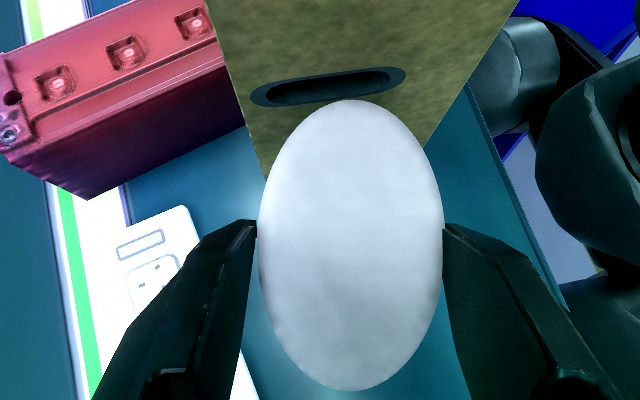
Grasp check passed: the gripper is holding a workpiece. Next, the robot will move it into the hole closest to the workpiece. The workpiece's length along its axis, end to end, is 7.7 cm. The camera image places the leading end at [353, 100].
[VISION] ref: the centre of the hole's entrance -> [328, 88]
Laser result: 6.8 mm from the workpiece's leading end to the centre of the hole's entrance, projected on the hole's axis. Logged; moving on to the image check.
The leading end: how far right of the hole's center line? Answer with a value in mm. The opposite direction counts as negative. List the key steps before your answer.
Leading end at [353, 100], hole at [328, 88]
Gap along the axis ≈ 6.8 mm
Pushed straight in, it lands at [349, 79]
Its miss has a component of 22.3 px right
Scale that way ≈ 3.46 px/mm
Offset = 22.3 / 3.46 = 6.4 mm
Final answer: +6.4
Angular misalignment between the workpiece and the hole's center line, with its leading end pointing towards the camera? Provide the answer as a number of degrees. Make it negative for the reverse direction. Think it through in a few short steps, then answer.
If it were straight, the workpiece would be seen about 61° from end-on
It's seen about 66° from end-on
Its tail end leans 66 - 61 = 5° farther from the camera, so its leading end points closer to the camera
Final answer: +5
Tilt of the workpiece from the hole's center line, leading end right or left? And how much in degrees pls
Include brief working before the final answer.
Leading end at [353, 100]
50 mm back along its center line: [350, 280]
If it were straight, that would be at [390, 277]
The difference has a component of 40.1 px left
At about 3.94 px/mm, that's 40.1 / 3.94 = 10.2 mm
Its tail end leans asin(10.2 / 50) = 12° that way, so its leading end points right
Final answer: 12° right
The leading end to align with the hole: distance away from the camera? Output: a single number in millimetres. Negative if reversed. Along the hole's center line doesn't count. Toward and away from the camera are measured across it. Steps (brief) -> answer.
Leading end at [353, 100], hole at [328, 88]
Gap along the axis ≈ 6.8 mm
Pushed straight in, it lands at [349, 79]
Its miss has a component of 3.6 px closer to the camera
Scale that way ≈ 1.86 px/mm
Offset = 3.6 / 1.86 = 1.9 mm
Final answer: +1.9
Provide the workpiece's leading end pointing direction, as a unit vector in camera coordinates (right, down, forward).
[0.03, -0.98, 0.18]
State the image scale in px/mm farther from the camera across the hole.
1.8
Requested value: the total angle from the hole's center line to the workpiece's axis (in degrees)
12
